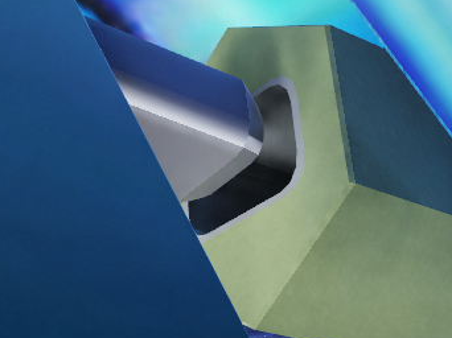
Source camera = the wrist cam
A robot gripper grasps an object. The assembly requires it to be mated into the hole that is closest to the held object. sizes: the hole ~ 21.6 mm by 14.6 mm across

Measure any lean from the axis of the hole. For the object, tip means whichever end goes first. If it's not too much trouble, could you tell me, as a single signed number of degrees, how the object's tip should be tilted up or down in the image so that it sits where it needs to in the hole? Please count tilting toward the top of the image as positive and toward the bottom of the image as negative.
+2°

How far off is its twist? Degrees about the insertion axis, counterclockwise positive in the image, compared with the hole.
+5

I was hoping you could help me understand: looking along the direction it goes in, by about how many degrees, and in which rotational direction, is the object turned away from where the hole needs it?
5° counterclockwise

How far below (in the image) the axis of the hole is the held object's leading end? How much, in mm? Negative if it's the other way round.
-0.7

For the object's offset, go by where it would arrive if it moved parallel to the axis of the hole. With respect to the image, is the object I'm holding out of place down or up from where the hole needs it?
up

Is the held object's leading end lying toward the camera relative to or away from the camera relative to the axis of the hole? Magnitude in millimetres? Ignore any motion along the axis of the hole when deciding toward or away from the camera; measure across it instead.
Toward, 1.7 mm

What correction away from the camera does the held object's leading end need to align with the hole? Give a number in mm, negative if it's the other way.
1.7

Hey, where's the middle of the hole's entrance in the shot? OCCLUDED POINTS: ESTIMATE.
(237, 160)

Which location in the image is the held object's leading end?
(227, 151)

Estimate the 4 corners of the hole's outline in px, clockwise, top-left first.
(185, 144), (287, 74), (300, 180), (189, 243)

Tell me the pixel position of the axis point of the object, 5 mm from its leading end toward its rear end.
(195, 139)

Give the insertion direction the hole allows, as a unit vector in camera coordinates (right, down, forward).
[0.81, 0.33, 0.49]

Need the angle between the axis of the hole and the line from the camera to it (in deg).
54°

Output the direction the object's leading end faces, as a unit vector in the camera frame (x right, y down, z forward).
[0.82, 0.36, 0.45]

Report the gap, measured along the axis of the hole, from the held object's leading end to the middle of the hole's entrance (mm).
3.1 mm

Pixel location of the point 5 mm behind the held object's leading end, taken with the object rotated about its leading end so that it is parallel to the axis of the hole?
(195, 141)

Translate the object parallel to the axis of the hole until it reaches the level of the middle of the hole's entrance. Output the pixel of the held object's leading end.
(246, 157)
